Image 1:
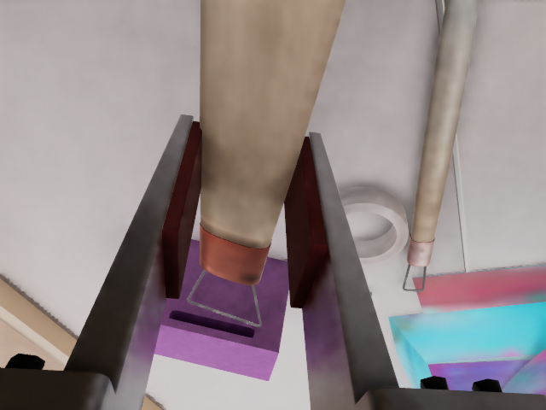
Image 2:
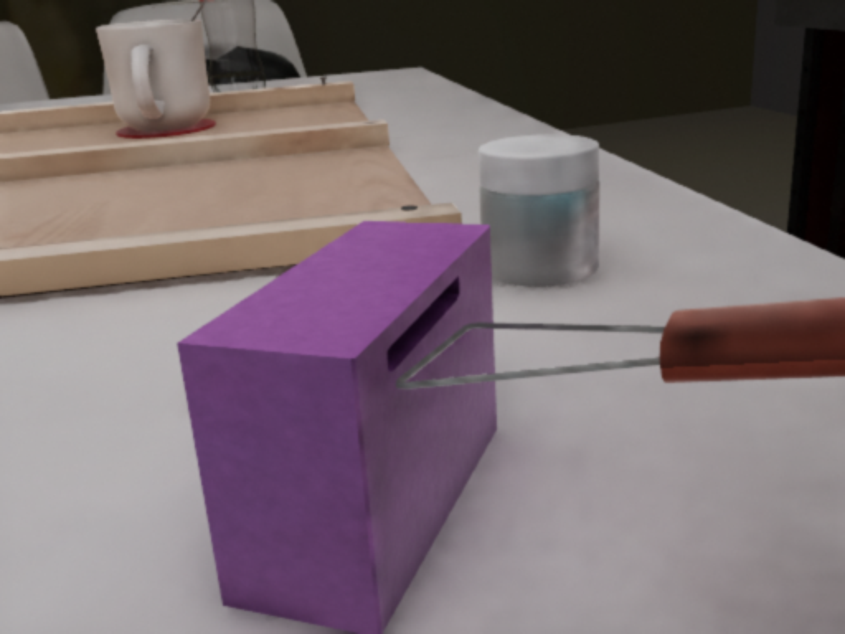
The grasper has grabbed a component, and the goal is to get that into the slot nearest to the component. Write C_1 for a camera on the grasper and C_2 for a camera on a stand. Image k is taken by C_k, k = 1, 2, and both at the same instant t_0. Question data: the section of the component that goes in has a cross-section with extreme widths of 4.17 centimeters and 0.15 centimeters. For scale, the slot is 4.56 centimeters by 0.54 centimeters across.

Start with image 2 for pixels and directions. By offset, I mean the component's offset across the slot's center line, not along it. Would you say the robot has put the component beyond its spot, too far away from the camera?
No

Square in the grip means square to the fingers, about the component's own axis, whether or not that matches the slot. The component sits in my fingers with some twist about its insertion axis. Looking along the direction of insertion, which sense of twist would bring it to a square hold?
Counterclockwise

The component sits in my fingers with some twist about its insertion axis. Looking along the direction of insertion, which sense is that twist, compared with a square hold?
Clockwise

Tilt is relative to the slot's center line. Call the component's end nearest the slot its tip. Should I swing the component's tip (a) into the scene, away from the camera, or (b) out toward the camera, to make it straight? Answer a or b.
b

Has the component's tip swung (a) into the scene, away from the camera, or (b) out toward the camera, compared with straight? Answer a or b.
a

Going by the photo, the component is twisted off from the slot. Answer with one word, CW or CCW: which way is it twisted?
CW

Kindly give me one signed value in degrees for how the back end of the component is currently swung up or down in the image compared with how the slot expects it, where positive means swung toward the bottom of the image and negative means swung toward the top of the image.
-7°

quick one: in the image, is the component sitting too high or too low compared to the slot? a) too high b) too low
b

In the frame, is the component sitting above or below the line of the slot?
Below
